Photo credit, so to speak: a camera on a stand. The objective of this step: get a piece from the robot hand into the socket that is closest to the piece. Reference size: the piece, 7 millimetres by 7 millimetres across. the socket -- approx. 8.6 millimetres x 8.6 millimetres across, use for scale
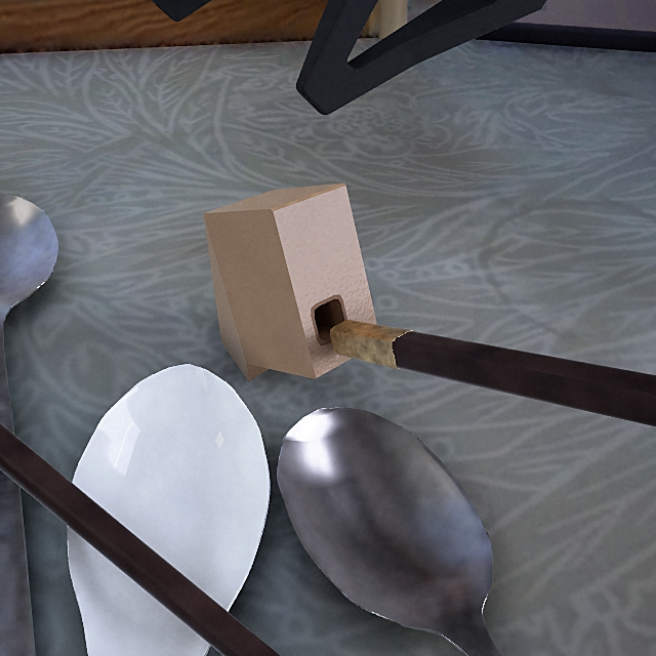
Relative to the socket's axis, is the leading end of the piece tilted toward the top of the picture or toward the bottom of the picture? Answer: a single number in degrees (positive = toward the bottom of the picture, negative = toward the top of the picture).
-2
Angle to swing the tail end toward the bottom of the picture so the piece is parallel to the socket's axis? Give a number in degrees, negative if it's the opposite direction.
-2
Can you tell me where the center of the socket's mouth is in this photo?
(330, 319)
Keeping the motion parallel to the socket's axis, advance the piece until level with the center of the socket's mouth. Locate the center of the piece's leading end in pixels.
(335, 335)
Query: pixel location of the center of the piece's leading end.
(340, 336)
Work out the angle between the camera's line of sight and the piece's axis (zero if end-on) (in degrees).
39 deg
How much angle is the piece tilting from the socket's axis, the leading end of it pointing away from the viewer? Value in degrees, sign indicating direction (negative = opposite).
2
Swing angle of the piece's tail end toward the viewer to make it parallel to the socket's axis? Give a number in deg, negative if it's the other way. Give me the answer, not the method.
-2
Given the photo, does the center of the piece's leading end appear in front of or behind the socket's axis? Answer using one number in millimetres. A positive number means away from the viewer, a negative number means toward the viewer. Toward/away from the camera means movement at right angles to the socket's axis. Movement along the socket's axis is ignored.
2.3
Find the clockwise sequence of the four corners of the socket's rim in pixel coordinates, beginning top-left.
(312, 309), (339, 296), (347, 330), (320, 343)
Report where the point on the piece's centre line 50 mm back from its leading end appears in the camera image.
(514, 371)
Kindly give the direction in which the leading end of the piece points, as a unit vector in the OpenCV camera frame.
[-0.61, -0.12, 0.79]
